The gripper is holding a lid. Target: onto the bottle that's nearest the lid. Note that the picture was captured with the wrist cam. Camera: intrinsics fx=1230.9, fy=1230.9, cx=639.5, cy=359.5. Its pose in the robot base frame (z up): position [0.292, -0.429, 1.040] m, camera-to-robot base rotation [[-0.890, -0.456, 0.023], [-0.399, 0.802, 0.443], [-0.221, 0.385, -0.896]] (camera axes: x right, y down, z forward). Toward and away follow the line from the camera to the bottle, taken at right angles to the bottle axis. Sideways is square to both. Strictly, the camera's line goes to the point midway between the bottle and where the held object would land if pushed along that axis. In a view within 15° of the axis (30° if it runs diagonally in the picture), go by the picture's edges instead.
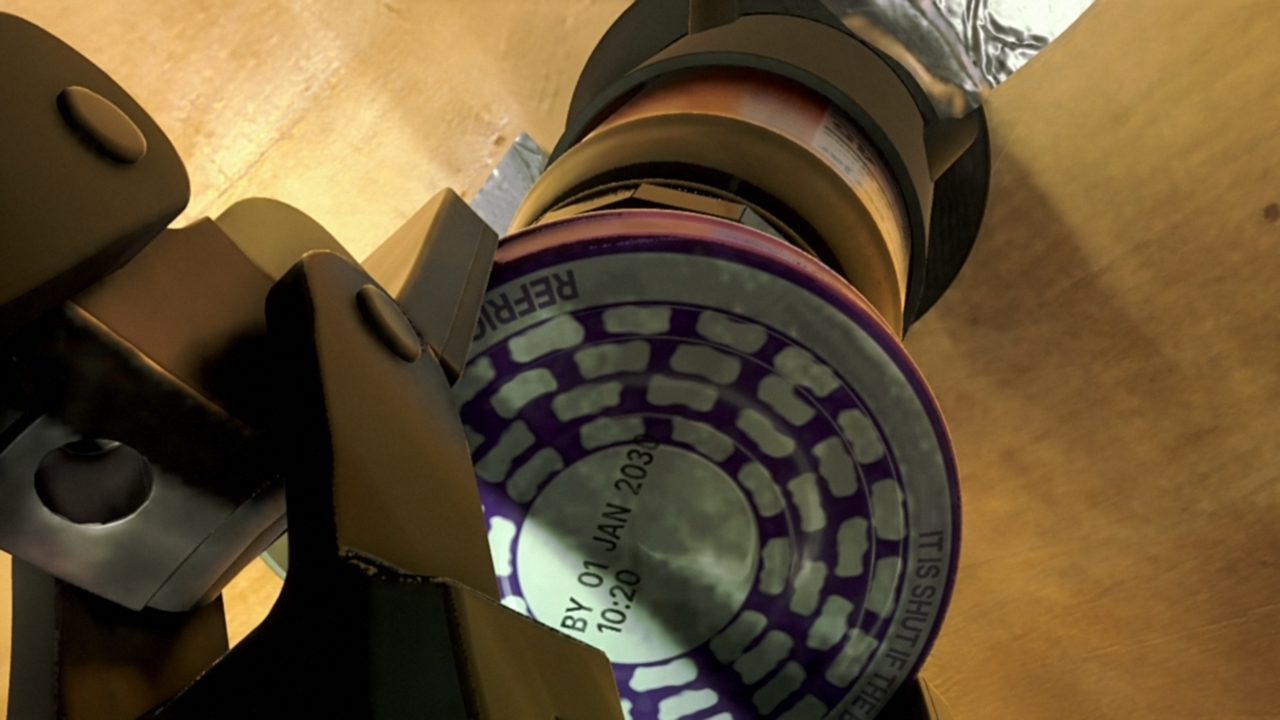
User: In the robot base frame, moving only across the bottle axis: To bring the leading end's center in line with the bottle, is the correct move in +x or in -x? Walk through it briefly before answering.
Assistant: Move right ≈ -4.9 mm, along [-1.00, -0.02, 0.00]
Move away from the camera ≈ 13.6 mm, along [-0.02, 1.00, 0.00]
x: -4.9 × -1.0 + 13.6 × -0.02 = 4.6 mm
Answer: +x
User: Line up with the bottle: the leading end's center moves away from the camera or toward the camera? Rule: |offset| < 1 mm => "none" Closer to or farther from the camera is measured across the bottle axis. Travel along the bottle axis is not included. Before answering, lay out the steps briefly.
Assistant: Leading end at (631, 525), bottle at (651, 392)
Gap along the axis ≈ 55.6 mm
Pushed straight on, it lands at (718, 332)
Its miss has a component of 83.2 px toward the camera
Scale that way ≈ 6.1 px/mm
Offset = 83.2 / 6.1 = 13.6 mm
Answer: Away
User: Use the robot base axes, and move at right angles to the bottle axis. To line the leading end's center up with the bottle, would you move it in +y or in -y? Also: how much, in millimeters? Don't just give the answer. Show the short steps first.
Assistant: Move right ≈ -4.9 mm, along [-1.00, -0.02, 0.00]
Move away from the camera ≈ 13.6 mm, along [-0.02, 1.00, 0.00]
y: -4.9 × -0.02 + 13.6 × 1.0 = 13.7 mm
Answer: +y, 13.7 mm
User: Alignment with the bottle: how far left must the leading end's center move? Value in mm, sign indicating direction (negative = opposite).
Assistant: 4.9
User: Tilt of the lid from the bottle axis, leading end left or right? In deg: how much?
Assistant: Left, 16 degrees
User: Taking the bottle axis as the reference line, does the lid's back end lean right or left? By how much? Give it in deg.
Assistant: Right, 16 degrees
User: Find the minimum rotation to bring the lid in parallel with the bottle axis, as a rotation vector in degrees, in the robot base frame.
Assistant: [-13, 16, 0]
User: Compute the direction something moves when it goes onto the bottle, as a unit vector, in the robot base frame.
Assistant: [0.00, 0.00, -1.00]
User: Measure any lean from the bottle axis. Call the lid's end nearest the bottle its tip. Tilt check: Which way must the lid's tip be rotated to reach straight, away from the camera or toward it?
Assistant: The tip must be rotated 13° toward the camera.
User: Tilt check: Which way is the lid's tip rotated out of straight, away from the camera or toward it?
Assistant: The tip is rotated 13° away from the camera.
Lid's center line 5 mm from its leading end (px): (637, 547)
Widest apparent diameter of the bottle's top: 398 px
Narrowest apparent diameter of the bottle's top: 353 px
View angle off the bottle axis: 27 degrees
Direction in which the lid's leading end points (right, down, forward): [-0.12, -0.31, 0.94]
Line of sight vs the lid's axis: 26 degrees
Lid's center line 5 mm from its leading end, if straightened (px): (620, 550)
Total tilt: 20 degrees
